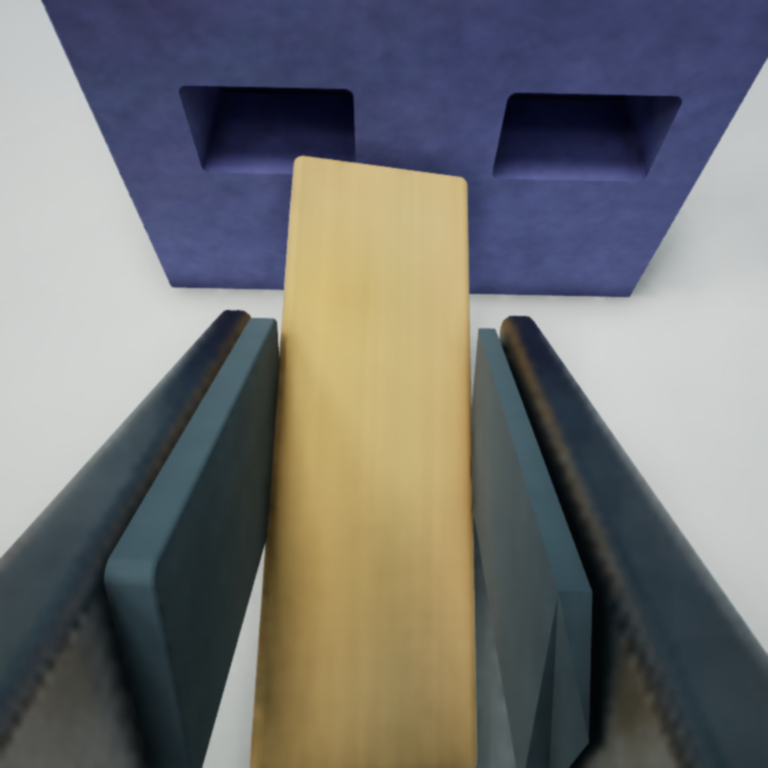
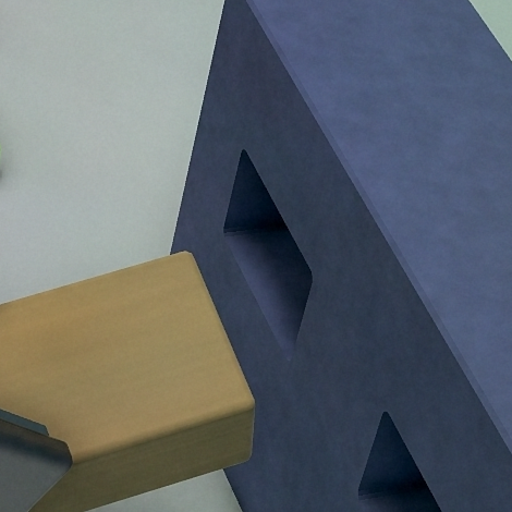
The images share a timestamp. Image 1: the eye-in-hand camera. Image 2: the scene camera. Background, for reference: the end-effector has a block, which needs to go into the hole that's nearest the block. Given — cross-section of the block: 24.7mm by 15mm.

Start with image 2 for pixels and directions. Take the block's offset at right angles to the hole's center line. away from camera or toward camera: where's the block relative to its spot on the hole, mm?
toward camera, 11.2 mm

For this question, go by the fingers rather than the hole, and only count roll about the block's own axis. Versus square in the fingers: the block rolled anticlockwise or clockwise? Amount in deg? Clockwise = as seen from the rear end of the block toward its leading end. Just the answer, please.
11° clockwise

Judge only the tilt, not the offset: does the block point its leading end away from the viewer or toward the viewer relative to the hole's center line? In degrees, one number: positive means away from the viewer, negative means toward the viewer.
-10

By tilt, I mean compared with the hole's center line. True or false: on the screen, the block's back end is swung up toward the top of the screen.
False

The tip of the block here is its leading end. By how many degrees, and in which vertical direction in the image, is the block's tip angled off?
9° up

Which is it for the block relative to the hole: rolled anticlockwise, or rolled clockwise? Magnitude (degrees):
10° clockwise

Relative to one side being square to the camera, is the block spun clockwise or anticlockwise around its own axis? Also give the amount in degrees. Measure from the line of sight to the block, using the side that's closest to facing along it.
29° anticlockwise
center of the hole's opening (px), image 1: (272, 133)
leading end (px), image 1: (374, 193)
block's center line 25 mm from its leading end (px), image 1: (370, 350)
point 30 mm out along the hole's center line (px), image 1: (249, 283)
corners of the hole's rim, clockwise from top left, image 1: (176, 85), (353, 89), (356, 175), (203, 172)
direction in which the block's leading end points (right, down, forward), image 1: [0.02, -0.96, 0.28]
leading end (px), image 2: (222, 353)
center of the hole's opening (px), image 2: (265, 253)
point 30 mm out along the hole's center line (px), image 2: (54, 280)
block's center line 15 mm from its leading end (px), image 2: (111, 386)
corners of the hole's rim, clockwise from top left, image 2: (242, 145), (314, 276), (289, 365), (222, 233)
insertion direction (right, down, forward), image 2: [0.93, -0.10, 0.34]
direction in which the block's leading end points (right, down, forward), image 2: [0.95, -0.27, 0.19]
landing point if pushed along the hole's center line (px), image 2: (311, 340)
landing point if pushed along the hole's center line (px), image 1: (376, 136)
